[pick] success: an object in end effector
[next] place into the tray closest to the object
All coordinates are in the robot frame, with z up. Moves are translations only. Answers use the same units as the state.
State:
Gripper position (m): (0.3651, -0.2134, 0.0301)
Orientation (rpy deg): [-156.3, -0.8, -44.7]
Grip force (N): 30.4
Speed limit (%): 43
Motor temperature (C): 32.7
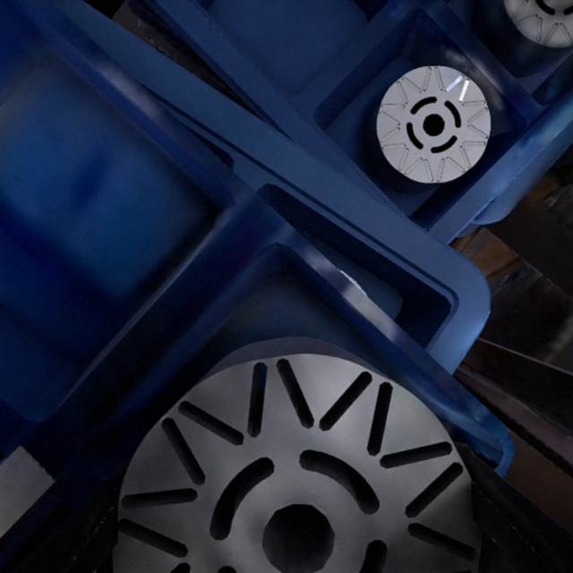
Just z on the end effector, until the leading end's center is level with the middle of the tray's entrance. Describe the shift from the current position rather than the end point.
(0.0000, 0.0000, -0.0102)

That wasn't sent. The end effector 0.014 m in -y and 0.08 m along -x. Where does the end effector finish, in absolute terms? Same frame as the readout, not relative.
(0.2851, -0.2274, 0.0301)
